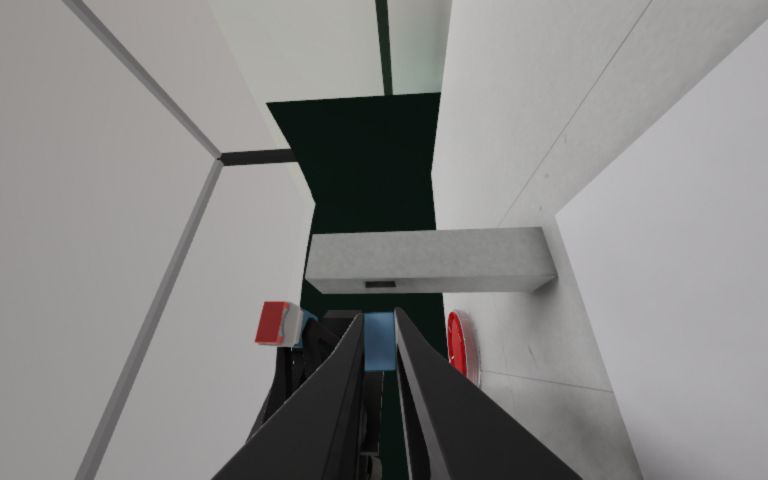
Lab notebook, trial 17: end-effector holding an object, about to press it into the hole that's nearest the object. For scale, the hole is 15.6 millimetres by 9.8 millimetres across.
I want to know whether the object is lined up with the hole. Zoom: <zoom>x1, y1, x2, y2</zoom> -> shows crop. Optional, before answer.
<zoom>300, 230, 460, 390</zoom>
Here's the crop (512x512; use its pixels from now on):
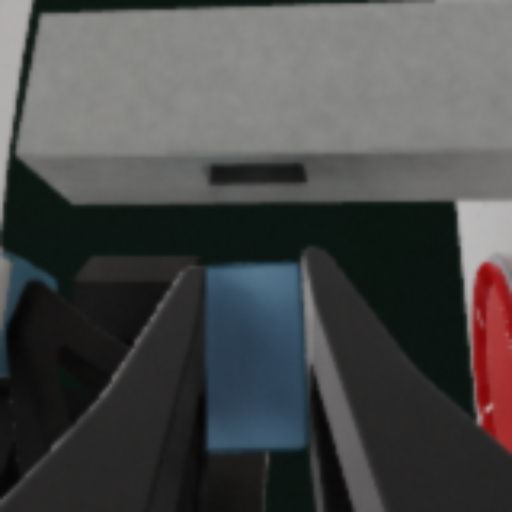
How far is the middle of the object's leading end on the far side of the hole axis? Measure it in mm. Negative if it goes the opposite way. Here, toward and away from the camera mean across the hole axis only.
-0.3
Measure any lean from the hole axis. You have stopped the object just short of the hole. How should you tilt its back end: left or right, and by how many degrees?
Left, 3°
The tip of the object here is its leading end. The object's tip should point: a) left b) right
b
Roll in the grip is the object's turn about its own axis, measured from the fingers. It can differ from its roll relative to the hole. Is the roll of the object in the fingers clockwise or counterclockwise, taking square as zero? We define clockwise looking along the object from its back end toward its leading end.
counterclockwise
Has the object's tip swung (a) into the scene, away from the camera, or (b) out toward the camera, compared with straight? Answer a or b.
b
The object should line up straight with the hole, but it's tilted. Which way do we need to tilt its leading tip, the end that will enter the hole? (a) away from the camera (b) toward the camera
a
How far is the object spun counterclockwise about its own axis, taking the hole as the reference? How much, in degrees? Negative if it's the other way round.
0
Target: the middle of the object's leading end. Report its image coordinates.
(253, 262)
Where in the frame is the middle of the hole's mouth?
(254, 174)
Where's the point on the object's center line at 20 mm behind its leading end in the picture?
(256, 417)
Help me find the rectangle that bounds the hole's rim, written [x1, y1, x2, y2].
[198, 163, 307, 184]
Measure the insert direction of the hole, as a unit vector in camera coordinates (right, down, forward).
[0.02, -0.88, 0.47]
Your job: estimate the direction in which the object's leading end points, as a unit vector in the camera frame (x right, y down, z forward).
[-0.03, -0.93, 0.37]
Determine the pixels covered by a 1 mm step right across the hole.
6.6
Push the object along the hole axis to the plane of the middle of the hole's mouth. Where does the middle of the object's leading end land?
(255, 173)
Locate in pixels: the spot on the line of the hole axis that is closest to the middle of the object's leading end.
(252, 263)
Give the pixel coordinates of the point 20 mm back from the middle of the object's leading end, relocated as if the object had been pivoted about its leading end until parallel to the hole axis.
(248, 418)
